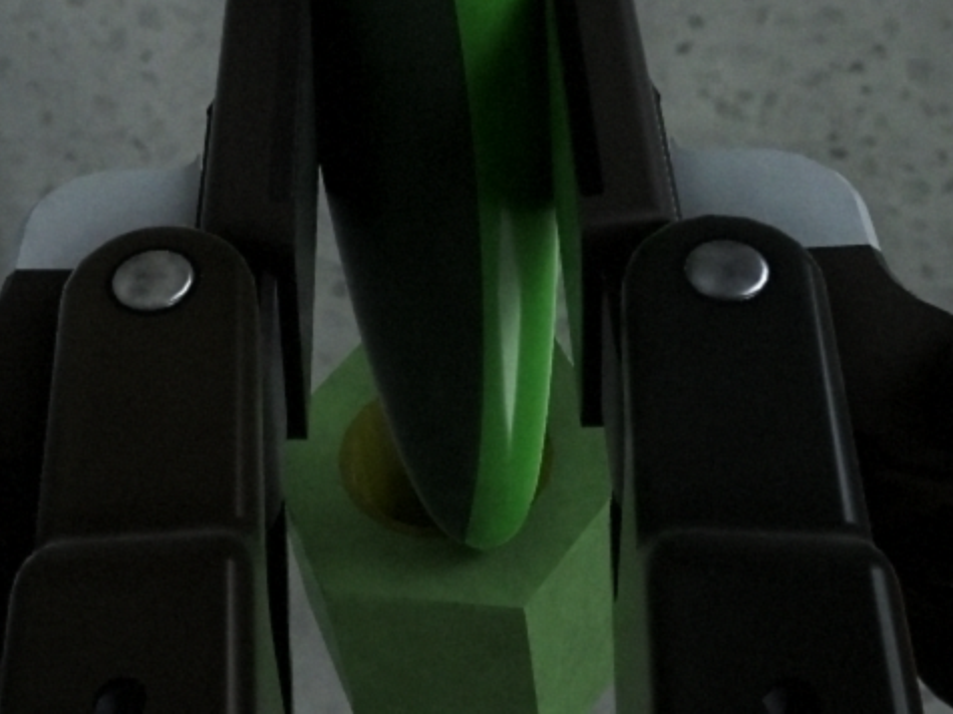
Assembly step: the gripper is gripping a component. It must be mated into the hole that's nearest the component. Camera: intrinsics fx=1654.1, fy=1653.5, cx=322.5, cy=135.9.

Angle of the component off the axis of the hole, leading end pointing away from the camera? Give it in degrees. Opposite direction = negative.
-16

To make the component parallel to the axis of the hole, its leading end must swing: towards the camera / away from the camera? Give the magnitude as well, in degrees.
away, 16°

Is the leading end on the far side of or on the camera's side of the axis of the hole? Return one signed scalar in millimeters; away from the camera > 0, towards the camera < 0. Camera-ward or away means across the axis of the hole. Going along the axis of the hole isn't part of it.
-10.6

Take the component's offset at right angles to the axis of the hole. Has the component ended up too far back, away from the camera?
No

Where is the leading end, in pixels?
(486, 537)

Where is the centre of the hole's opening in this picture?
(444, 454)

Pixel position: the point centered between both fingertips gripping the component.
(425, 9)

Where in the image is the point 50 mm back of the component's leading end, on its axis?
(423, 71)

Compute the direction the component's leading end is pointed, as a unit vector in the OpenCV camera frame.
[0.15, 0.88, 0.45]

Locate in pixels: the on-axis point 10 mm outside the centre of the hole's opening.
(434, 395)

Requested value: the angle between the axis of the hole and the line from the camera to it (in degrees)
35°

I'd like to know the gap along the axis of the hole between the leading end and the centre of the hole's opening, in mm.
0.5 mm

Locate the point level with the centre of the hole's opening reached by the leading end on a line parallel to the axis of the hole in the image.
(486, 540)

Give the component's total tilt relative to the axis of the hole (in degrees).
17°
